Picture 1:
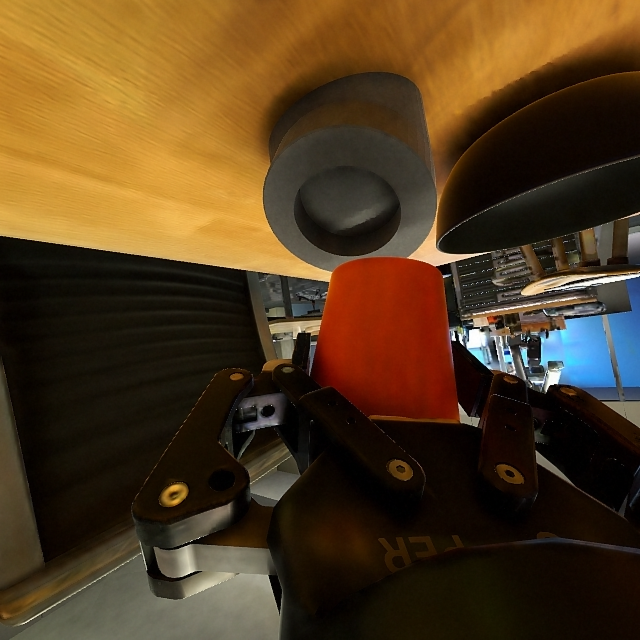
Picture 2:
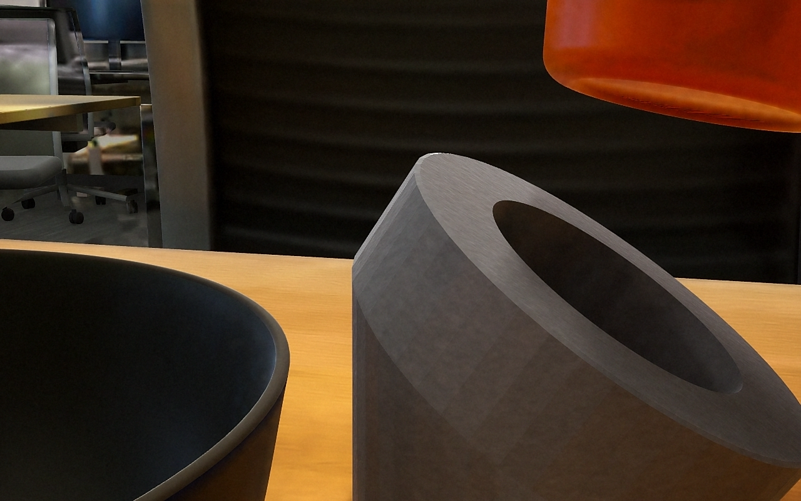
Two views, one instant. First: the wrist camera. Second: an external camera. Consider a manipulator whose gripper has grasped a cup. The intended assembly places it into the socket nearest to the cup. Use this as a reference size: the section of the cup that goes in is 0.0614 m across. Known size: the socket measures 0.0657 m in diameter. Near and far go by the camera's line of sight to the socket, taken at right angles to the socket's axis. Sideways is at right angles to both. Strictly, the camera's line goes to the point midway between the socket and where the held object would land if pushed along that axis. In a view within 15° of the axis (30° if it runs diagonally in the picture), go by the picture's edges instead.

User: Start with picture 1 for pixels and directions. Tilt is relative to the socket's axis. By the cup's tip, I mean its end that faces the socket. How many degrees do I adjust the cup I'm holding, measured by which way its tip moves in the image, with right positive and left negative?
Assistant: 3°

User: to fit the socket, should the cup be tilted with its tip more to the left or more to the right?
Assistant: right

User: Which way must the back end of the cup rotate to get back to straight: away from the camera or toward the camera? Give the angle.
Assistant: Toward the camera, 26°

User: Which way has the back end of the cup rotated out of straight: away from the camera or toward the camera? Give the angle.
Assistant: Away from the camera, 26°

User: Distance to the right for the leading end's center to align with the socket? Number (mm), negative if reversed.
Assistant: -26

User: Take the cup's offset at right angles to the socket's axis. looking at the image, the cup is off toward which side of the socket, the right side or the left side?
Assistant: the right side

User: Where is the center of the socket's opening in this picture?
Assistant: (345, 217)

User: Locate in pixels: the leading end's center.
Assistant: (385, 272)

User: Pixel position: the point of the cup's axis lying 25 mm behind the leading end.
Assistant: (382, 318)

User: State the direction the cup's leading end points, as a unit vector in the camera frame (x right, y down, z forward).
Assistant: [0.08, -0.99, 0.11]

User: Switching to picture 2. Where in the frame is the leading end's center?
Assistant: (690, 105)

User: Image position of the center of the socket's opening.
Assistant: (616, 290)

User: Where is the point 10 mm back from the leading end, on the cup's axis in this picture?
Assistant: (702, 52)

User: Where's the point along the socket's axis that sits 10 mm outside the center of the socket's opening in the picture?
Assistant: (644, 254)

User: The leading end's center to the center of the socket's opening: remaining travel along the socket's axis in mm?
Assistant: 42 mm

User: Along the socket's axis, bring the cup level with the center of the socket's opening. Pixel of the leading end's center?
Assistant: (558, 280)

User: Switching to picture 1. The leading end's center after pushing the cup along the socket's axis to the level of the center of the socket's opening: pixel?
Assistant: (388, 220)

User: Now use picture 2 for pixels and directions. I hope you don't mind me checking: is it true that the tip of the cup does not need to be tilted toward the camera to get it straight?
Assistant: Yes

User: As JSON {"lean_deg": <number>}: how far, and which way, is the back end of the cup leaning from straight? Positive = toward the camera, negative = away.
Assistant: {"lean_deg": -9}
